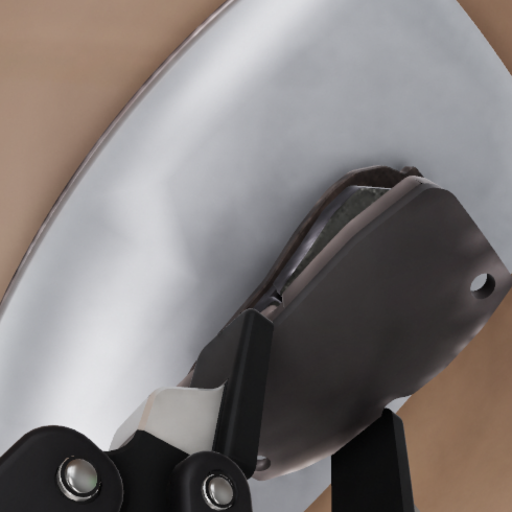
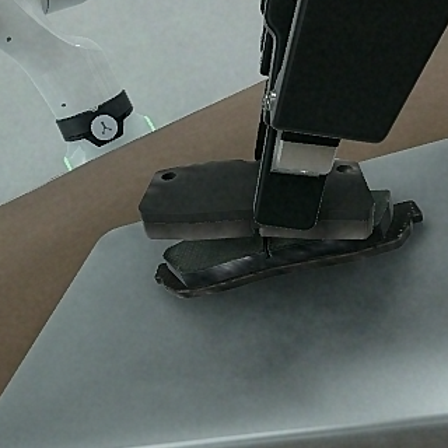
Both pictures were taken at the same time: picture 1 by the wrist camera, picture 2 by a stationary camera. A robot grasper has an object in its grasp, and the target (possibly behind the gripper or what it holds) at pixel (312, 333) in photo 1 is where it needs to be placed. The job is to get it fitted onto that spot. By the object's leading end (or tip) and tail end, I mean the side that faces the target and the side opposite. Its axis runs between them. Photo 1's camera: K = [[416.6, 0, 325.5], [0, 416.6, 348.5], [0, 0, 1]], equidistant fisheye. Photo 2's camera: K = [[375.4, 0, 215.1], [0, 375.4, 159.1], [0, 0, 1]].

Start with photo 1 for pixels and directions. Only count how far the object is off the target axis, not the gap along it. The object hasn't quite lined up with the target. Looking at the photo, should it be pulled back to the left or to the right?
It should be pulled back to the right.

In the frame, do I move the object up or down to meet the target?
down

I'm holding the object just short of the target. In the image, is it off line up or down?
up

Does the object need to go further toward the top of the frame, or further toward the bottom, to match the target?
Further toward the bottom

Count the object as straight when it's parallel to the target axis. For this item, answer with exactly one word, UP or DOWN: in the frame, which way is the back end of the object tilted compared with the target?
DOWN

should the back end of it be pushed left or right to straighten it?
right

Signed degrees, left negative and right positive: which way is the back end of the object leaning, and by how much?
-11°
